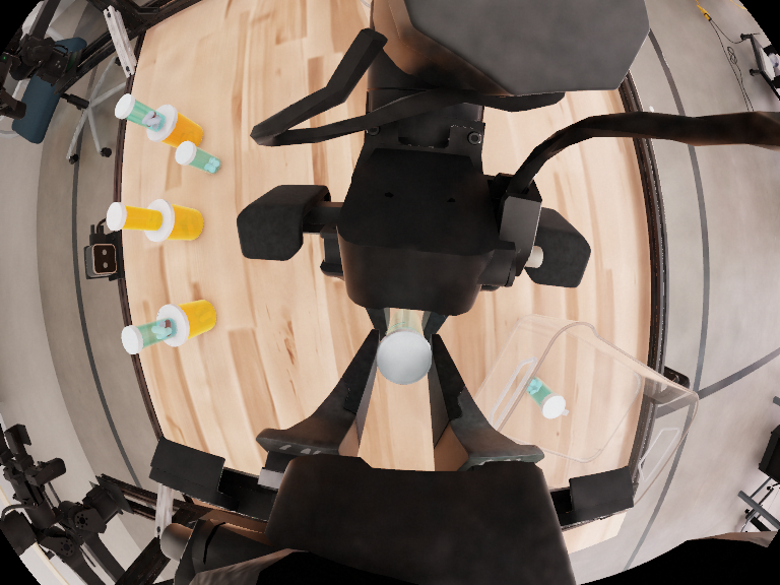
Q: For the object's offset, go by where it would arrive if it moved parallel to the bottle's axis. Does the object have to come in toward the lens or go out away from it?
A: out

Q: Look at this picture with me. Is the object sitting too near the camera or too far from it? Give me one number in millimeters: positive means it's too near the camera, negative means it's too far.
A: +1.6 mm
